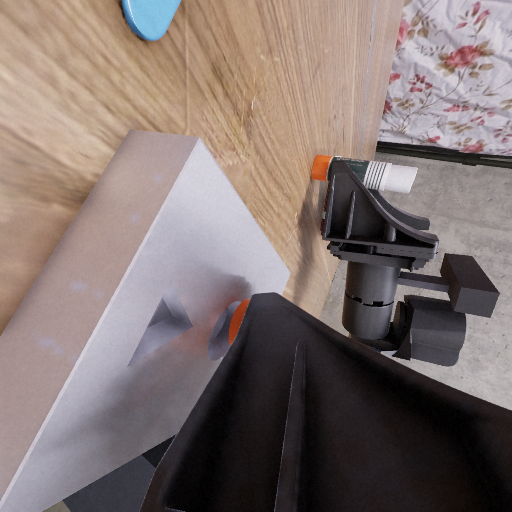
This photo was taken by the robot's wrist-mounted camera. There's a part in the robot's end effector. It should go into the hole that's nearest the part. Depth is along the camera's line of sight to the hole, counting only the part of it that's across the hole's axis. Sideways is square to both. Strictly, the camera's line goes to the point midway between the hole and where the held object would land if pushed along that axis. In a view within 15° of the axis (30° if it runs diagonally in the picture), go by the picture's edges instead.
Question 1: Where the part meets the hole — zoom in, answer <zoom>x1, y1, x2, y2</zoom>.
<zoom>170, 230, 310, 370</zoom>
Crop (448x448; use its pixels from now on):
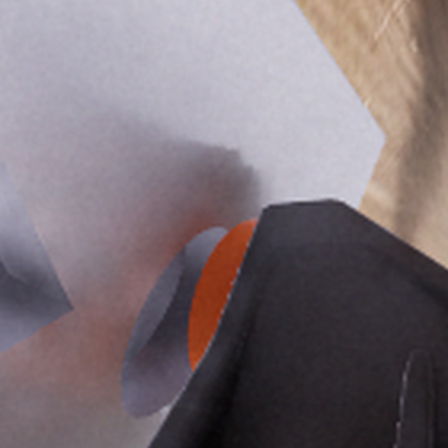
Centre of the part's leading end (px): [241, 306]
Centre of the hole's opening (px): [184, 320]
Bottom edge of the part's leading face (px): [212, 396]
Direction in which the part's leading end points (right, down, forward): [-0.85, -0.07, 0.52]
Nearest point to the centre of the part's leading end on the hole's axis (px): [226, 342]
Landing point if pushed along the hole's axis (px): [200, 286]

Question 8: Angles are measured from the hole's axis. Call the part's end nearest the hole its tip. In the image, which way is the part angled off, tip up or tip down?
Tip down

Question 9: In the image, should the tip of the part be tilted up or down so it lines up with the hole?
up

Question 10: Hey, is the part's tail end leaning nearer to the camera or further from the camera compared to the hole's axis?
Nearer

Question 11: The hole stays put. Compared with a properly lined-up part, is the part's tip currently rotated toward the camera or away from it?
The tip is rotated 12° away from the camera.
